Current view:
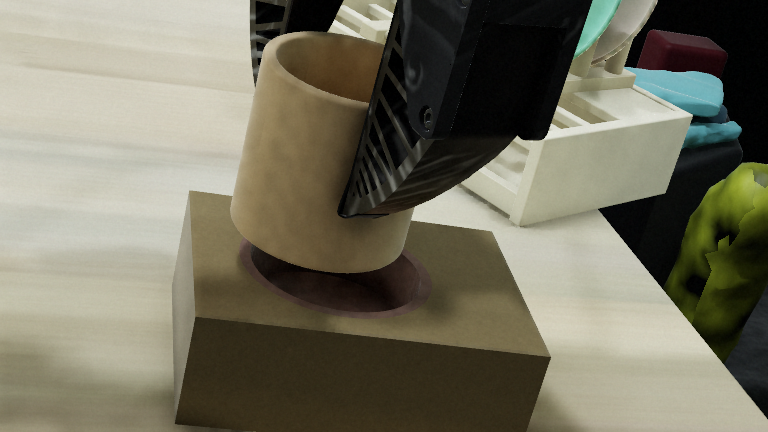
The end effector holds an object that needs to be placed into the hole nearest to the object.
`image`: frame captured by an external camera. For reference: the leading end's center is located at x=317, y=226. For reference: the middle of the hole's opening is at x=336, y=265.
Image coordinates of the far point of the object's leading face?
x=327, y=189
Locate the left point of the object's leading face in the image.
x=231, y=205
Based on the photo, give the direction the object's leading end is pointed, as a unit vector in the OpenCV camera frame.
[-0.23, 0.86, 0.45]
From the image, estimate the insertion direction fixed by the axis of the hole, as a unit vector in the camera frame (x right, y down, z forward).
[-0.22, 0.88, 0.43]
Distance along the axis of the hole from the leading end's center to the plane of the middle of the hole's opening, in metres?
0.017 m
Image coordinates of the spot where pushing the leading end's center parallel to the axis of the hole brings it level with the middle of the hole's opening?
x=306, y=271
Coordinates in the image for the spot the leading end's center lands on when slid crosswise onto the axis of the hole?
x=347, y=221
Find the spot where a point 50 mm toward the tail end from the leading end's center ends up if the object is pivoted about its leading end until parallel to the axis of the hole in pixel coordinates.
x=349, y=86
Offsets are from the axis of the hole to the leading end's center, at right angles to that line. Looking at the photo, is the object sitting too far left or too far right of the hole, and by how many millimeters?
Too far left, 9 mm
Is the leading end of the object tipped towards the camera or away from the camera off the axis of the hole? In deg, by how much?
Away, 1.5°
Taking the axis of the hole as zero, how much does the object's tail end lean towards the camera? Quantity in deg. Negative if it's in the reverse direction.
1.5
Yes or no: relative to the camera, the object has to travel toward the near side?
No
